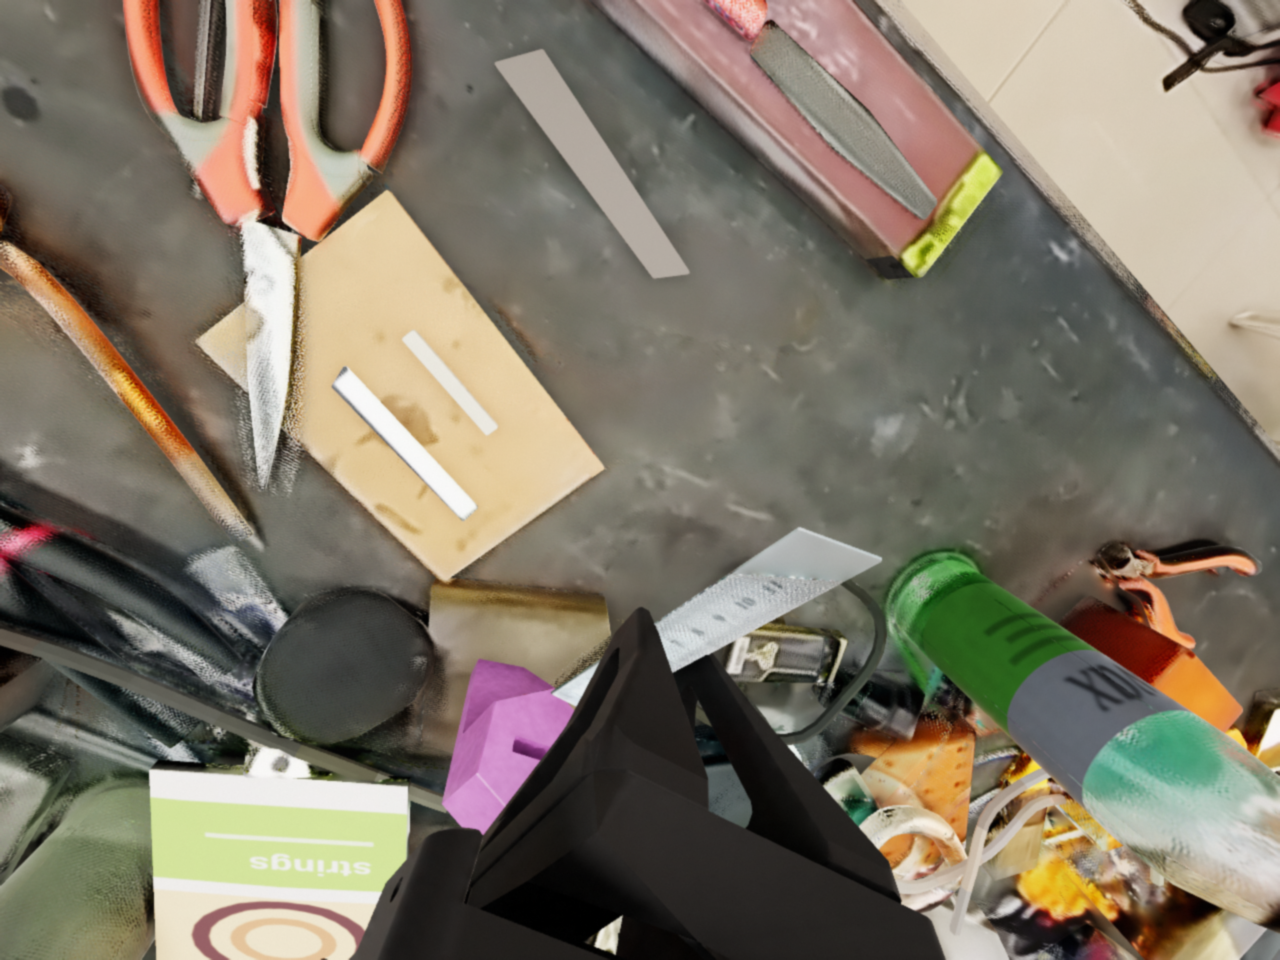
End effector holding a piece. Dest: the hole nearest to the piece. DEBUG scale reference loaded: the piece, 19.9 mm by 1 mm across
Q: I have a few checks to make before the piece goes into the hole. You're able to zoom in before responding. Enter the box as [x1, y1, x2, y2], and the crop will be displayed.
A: [490, 640, 630, 780]
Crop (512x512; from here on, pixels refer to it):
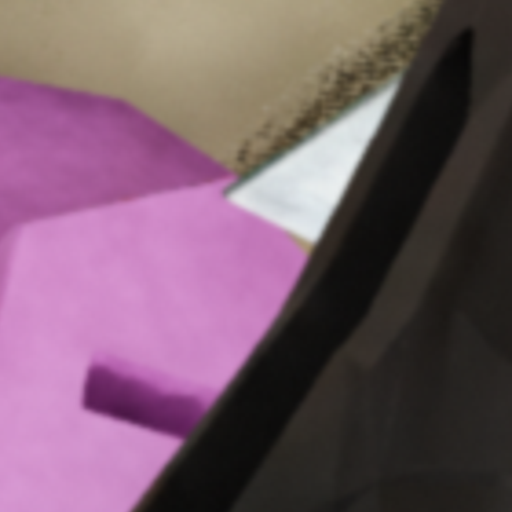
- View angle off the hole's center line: 32°
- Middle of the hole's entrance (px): (193, 412)
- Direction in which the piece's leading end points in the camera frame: [-0.51, 0.54, 0.67]
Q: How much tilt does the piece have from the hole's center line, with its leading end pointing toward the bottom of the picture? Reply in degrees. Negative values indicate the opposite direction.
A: -5
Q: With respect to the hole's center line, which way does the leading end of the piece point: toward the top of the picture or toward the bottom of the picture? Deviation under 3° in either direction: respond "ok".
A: Up
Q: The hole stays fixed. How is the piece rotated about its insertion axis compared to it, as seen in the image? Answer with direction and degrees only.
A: clockwise 7 degrees
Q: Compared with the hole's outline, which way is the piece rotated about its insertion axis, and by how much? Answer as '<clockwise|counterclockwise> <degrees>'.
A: clockwise 7
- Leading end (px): (300, 235)
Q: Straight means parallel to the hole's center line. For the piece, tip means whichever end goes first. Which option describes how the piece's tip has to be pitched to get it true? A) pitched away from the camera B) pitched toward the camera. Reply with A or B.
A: B
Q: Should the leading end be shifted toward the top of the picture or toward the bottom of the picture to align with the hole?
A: Down
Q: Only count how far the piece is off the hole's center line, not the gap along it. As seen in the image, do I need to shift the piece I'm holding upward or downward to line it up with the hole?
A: downward
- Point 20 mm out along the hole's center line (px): (283, 339)
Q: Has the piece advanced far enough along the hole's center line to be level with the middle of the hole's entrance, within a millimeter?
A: No
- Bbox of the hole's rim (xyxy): [79, 348, 300, 474]
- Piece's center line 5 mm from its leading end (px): (321, 222)
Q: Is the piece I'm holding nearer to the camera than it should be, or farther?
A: It's farther than it should be.
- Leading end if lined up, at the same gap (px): (294, 331)
